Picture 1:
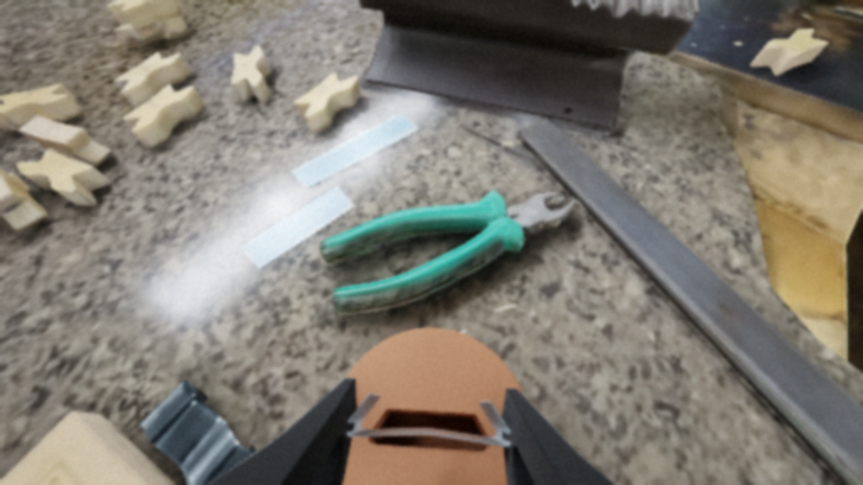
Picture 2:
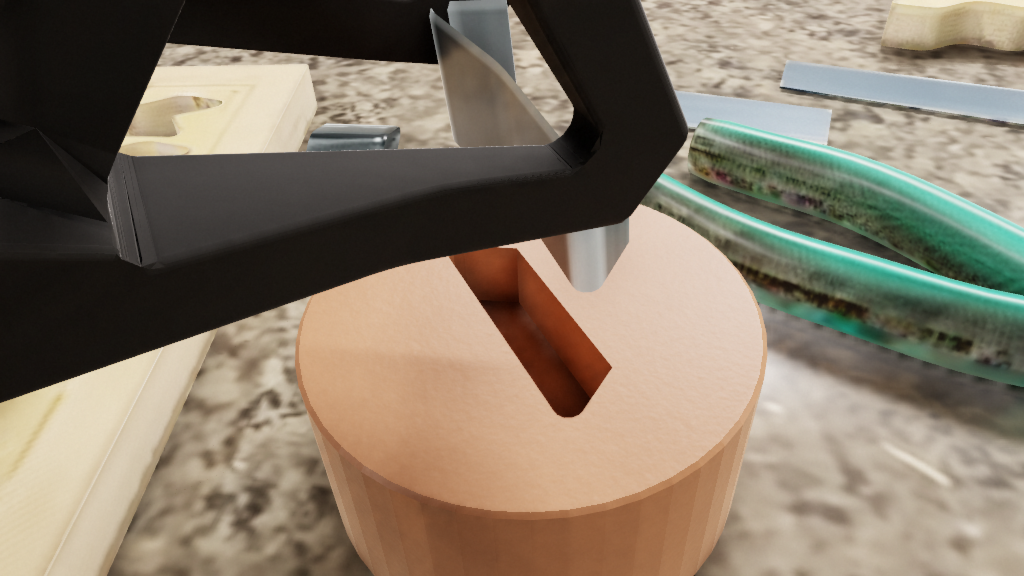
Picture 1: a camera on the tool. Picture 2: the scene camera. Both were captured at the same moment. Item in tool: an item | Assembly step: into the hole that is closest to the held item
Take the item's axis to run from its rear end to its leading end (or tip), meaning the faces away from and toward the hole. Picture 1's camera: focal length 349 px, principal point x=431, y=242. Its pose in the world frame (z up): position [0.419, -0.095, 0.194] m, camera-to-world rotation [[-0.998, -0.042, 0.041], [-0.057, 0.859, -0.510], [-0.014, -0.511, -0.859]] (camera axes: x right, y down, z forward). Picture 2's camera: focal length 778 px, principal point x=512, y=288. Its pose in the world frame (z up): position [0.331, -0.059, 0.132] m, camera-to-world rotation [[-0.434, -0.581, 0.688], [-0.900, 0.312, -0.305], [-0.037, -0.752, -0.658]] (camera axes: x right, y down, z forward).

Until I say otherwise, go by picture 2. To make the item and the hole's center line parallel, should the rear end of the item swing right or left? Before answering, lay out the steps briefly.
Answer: Leading end at x=539, y=192
20 mm back along its center line: x=526, y=79
If it were straight, that would be at x=537, y=74
The difference has a component of 10.4 px left
At about 7.15 px/mm, that's 10.4 / 7.15 = 1.5 mm
Its rear end leans asin(1.5 / 20) = 4° that way, so its leading end points right
Answer: Right

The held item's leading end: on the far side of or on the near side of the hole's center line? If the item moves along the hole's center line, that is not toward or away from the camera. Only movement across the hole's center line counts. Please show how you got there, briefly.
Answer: Leading end at x=539, y=192, hole at x=528, y=314
Gap along the axis ≈ 24.9 mm
Pushed straight in, it lands at x=541, y=308
Its miss has a component of 5.0 px to the far side
Scale that way ≈ 3.83 px/mm
Offset = 5.0 / 3.83 = 1.3 mm
Answer: Far side

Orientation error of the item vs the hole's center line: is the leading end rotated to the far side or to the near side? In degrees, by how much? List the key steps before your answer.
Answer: Leading end at x=539, y=192
20 mm back along its center line: x=526, y=79
If it were straight, that would be at x=537, y=74
The difference has a component of 4.4 px to the near side
At about 3.25 px/mm, that's 4.4 / 3.25 = 1.4 mm
Its rear end leans asin(1.4 / 20) = 4° that way, so its leading end points to the far side
Answer: 4° to the far side
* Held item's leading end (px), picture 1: x=428, y=416
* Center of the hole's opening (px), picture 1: x=430, y=429
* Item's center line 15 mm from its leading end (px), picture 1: x=428, y=417
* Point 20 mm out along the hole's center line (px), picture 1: x=429, y=426
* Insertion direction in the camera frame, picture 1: [0.01, 0.51, 0.86]
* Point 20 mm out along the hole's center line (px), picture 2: x=525, y=223
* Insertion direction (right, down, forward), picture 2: [0.04, 0.75, 0.66]
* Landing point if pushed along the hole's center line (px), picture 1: x=430, y=421

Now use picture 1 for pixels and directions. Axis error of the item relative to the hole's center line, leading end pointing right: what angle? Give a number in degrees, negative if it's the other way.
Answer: -1
